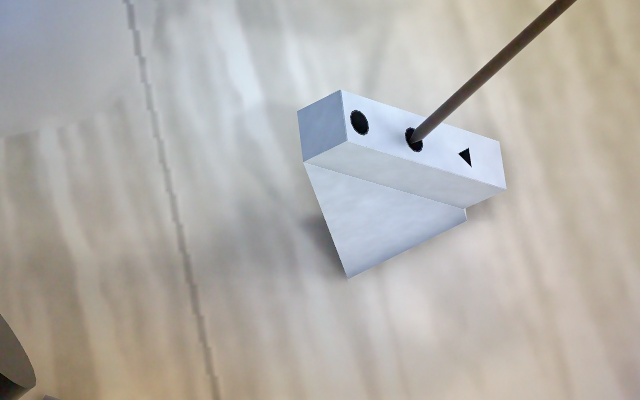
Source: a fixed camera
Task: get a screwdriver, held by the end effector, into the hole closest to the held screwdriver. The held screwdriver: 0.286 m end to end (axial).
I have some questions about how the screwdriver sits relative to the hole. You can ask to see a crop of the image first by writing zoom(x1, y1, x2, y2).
zoom(400, 80, 520, 200)
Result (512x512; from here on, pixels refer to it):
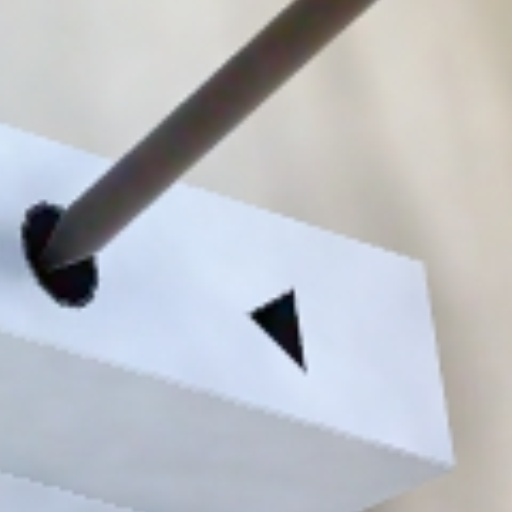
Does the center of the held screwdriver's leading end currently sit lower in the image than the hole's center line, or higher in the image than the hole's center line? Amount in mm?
0.2 mm lower
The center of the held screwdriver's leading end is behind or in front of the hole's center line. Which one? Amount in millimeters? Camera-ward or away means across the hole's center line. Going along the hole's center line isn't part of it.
3.4 mm in front
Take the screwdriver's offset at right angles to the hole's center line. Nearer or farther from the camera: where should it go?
farther
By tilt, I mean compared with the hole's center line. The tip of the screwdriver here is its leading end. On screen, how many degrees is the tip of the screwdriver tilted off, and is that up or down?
8°, down
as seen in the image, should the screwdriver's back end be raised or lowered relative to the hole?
it should be lowered.
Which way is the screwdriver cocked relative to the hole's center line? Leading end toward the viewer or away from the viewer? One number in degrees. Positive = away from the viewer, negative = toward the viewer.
25
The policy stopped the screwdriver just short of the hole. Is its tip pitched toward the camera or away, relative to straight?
Its tip is pitched away from the camera.
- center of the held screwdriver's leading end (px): (44, 264)
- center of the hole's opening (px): (60, 255)
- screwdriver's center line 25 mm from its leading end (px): (148, 170)
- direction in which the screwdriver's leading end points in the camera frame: [-0.34, 0.32, 0.88]
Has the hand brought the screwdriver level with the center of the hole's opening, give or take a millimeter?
yes
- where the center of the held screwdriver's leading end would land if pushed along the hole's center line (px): (41, 266)
